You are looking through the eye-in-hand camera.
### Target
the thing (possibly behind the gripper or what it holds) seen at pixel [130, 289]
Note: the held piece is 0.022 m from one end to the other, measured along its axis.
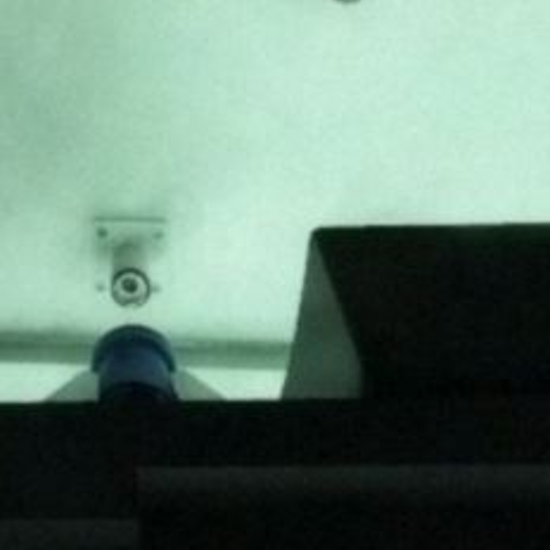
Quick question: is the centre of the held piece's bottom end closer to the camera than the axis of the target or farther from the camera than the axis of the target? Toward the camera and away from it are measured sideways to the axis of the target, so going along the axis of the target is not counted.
closer
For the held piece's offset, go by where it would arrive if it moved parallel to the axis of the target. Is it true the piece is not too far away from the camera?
Yes
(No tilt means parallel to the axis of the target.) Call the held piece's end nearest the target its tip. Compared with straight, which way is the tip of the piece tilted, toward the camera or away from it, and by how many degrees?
Toward the camera, 5°
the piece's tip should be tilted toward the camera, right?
no
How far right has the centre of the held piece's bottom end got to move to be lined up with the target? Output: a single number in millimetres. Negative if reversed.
0.1
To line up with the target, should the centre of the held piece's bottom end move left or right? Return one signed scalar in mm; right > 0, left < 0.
0.1
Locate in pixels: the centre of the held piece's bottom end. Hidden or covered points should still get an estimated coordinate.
[133, 362]
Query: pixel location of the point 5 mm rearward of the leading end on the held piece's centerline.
[133, 380]
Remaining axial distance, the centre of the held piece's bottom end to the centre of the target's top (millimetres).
35.6 mm
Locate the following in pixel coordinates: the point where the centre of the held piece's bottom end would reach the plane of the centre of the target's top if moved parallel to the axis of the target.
[129, 270]
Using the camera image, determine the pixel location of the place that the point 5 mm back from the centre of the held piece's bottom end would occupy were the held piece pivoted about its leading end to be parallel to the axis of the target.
[134, 378]
